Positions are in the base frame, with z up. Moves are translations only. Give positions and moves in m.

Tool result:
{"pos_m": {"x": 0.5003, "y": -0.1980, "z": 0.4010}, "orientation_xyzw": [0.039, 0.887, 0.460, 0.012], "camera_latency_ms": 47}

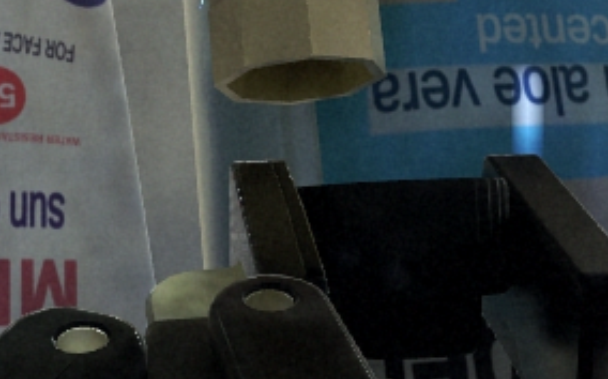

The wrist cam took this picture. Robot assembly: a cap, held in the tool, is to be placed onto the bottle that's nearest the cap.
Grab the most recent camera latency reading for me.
47 ms
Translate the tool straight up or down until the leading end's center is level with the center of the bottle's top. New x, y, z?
{"x": 0.5003, "y": -0.1980, "z": 0.3864}
